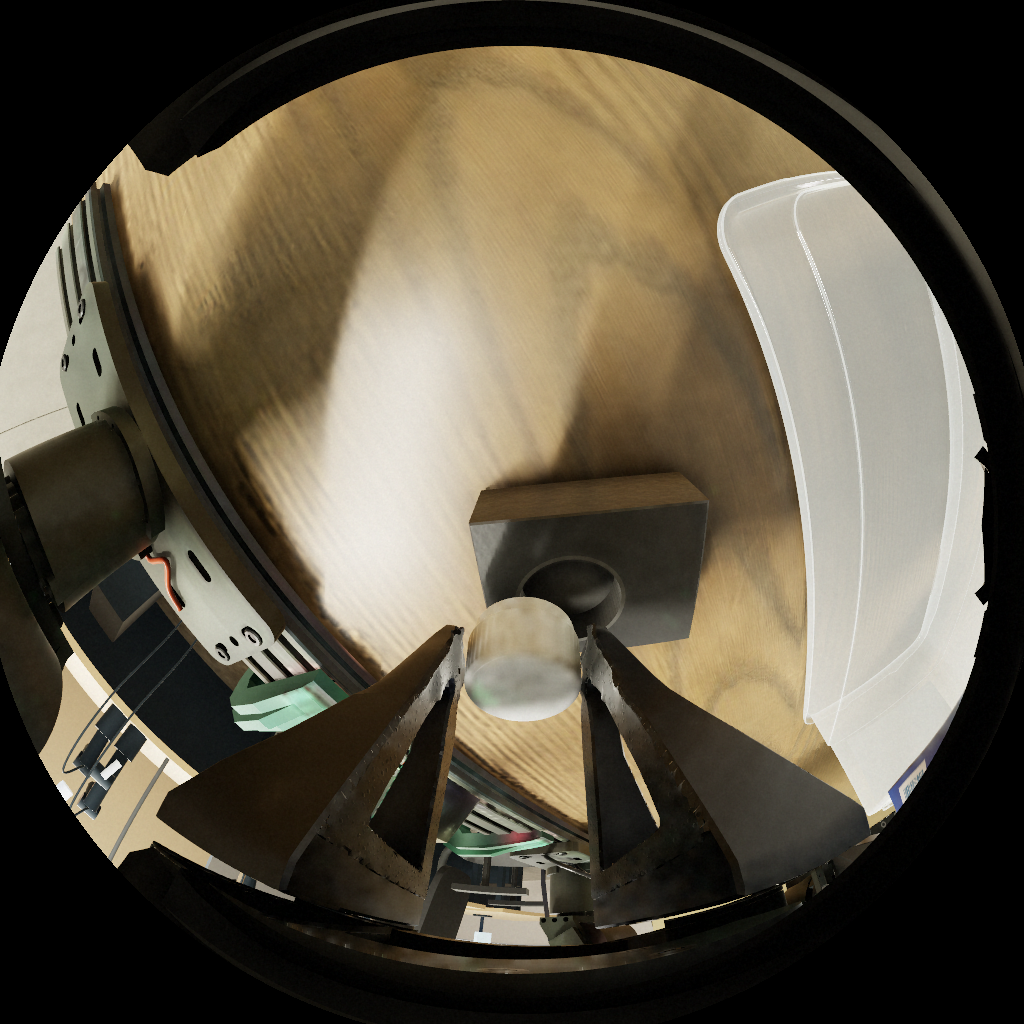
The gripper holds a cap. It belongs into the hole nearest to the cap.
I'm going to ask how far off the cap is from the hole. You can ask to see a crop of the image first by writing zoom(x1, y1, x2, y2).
zoom(380, 460, 660, 740)
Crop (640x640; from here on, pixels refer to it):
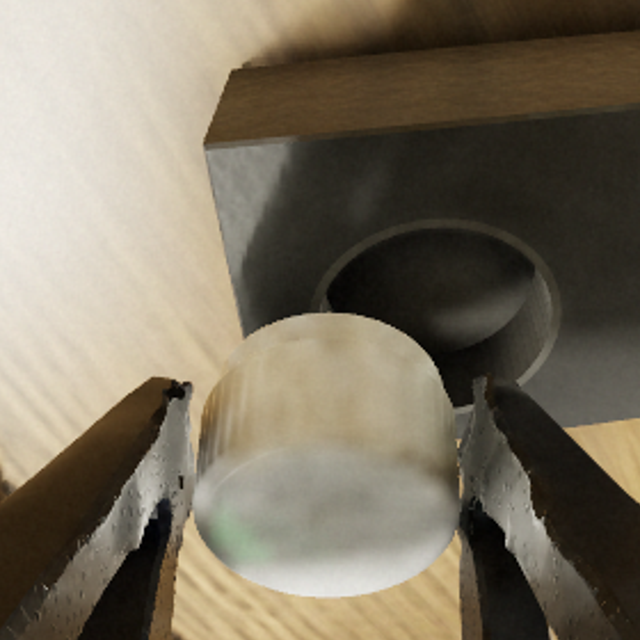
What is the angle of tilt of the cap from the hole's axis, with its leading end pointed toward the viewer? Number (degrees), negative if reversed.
-1
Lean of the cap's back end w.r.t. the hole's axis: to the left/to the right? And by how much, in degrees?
1° right
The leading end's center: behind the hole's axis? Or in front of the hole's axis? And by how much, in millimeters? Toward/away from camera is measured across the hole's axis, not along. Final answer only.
4 mm behind
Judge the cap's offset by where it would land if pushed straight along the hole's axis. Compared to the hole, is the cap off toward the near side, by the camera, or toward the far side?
Toward the far side, 4 mm.
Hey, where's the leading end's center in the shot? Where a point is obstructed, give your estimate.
[329, 401]
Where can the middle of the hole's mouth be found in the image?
[435, 327]
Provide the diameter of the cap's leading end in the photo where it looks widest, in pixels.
228
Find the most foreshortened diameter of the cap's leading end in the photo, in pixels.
165
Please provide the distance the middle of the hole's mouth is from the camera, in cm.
11.3 cm
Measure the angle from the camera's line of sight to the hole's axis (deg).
39
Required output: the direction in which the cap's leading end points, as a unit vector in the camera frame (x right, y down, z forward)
[0.04, -0.39, 0.92]
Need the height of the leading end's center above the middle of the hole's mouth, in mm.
10
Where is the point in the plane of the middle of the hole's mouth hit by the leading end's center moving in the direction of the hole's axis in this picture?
[331, 351]
